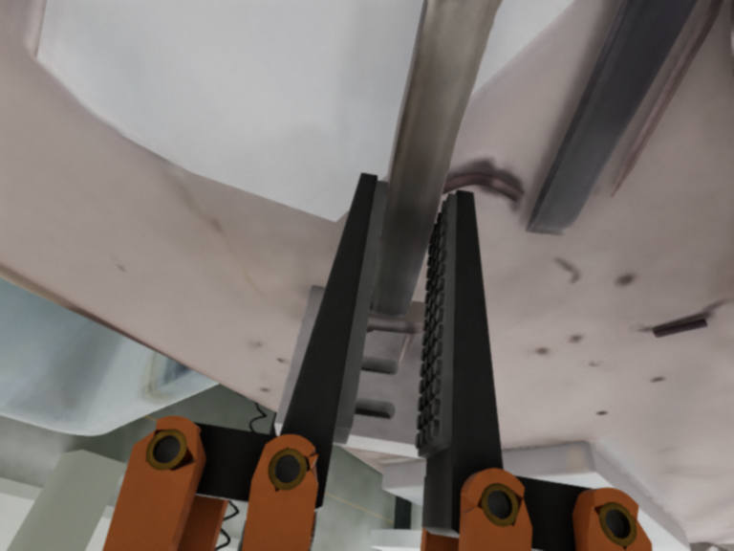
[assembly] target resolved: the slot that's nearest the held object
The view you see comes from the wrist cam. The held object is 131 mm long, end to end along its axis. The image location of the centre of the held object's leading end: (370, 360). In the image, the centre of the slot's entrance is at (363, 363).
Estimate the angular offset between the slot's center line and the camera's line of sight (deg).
28°

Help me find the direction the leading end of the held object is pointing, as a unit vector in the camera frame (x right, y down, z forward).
[-0.13, 0.72, 0.68]

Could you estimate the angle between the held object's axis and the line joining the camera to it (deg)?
35°

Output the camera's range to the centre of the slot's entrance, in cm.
17.2 cm

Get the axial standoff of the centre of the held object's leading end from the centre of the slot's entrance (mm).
3 mm

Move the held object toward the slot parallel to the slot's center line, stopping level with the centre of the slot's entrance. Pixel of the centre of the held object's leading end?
(369, 364)

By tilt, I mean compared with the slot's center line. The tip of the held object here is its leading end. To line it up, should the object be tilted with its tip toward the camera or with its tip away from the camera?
Tilt it 7° with its tip away from the camera.

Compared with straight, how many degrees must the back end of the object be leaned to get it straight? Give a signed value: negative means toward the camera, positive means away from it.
-7°
